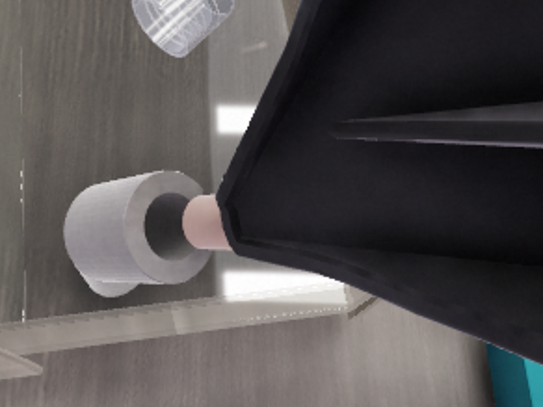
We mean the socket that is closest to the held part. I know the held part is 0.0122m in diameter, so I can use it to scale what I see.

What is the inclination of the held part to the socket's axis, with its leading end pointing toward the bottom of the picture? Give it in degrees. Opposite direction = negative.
-2.4

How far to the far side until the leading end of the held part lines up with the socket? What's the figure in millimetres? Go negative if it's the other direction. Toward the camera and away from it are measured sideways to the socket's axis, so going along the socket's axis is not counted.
0.8

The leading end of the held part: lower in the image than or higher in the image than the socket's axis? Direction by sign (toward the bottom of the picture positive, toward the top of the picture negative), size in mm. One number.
-0.4

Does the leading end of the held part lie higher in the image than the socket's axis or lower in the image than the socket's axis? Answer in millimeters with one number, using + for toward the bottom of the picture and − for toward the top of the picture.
-0.4

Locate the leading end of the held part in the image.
(203, 222)

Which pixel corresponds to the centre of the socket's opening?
(173, 226)

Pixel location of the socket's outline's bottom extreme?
(176, 261)

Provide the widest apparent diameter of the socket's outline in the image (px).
69 px

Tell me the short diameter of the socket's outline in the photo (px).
56 px

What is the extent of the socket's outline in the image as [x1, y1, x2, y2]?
[144, 192, 200, 261]

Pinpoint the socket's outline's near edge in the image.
(144, 229)

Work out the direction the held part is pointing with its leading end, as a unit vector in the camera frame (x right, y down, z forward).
[-0.66, 0.05, 0.75]

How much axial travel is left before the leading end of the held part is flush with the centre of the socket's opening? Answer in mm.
12.9 mm

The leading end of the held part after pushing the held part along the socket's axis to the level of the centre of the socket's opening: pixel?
(170, 225)
